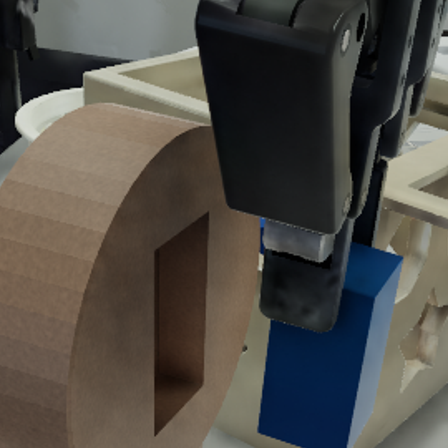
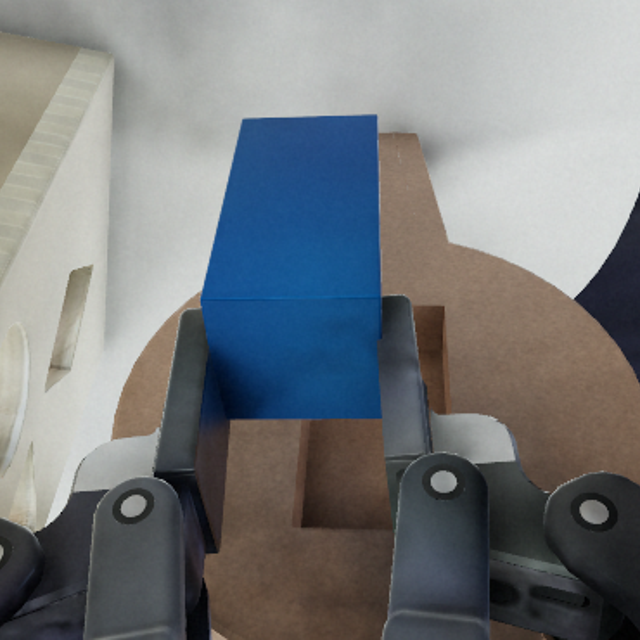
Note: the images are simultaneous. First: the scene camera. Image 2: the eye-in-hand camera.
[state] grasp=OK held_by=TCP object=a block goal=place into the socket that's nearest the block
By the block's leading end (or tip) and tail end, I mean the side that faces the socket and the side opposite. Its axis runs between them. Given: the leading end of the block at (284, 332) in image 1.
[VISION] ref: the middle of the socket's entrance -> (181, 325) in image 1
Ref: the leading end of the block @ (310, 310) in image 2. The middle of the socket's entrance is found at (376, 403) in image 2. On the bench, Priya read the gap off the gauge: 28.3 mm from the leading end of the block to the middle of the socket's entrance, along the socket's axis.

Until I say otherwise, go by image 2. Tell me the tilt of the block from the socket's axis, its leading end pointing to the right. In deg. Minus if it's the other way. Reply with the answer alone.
0

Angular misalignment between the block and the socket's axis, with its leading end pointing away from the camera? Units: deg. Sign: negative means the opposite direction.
-3

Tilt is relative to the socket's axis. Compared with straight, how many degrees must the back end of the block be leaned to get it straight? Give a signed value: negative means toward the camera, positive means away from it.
-3°

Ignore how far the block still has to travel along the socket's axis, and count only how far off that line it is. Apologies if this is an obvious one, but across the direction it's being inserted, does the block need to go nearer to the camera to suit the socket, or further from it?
nearer

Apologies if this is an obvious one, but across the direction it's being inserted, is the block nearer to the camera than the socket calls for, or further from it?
further

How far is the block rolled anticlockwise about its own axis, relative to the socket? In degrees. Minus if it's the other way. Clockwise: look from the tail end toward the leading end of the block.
1

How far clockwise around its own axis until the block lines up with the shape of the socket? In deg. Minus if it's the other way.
1
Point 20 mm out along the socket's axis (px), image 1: (242, 341)
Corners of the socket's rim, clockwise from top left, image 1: (154, 250), (209, 210), (203, 385), (154, 437)
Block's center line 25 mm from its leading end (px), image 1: (360, 356)
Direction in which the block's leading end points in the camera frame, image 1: [-0.94, -0.30, 0.18]
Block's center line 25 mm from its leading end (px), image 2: (302, 211)
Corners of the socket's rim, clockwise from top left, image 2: (312, 304), (444, 305), (459, 532), (291, 527)
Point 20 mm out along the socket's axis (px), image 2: (375, 342)
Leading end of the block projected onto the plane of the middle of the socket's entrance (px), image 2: (318, 398)
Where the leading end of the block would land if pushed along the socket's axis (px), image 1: (201, 310)
